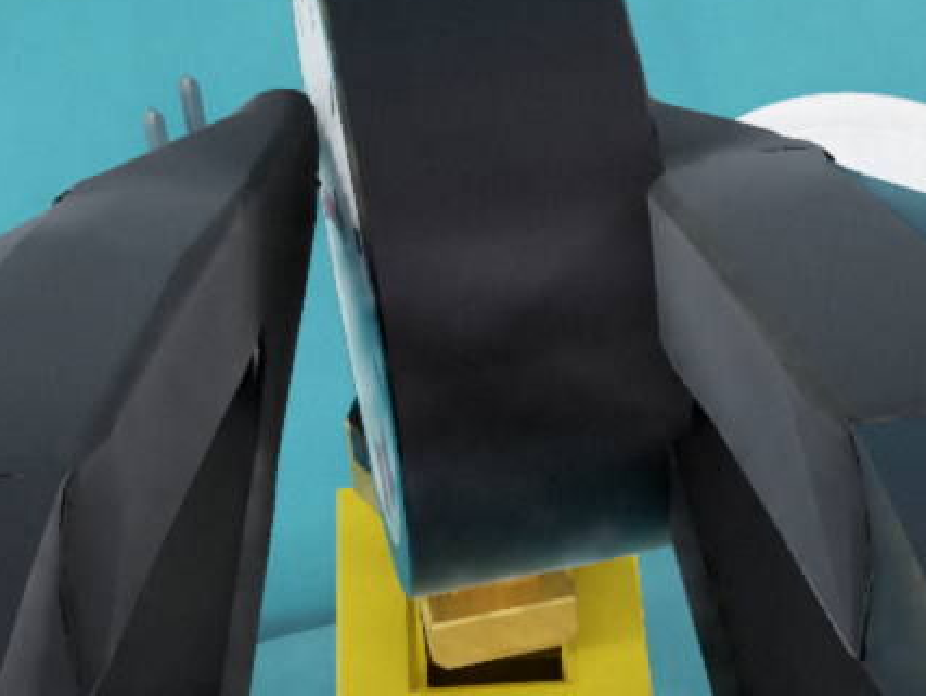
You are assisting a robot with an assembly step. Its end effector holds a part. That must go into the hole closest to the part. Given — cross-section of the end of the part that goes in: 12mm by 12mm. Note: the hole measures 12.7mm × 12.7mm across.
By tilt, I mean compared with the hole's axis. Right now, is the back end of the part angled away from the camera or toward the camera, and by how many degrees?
Away from the camera, 1.8 degrees
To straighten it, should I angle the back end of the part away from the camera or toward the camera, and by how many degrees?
Toward the camera, 1.8 degrees
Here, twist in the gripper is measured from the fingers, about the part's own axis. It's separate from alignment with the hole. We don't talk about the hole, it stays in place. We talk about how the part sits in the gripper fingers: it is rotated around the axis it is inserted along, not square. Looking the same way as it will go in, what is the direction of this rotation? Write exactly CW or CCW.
CCW
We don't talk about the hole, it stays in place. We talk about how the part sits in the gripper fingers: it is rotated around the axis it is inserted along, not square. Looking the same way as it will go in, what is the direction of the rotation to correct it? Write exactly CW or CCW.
CW
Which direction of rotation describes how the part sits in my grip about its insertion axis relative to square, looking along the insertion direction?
Counterclockwise
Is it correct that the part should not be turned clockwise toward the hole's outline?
No
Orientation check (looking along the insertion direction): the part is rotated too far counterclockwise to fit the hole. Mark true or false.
True
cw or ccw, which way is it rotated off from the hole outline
ccw
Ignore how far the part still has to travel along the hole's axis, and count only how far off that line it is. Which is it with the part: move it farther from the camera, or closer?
Move it farther from the camera, 1.9 mm.
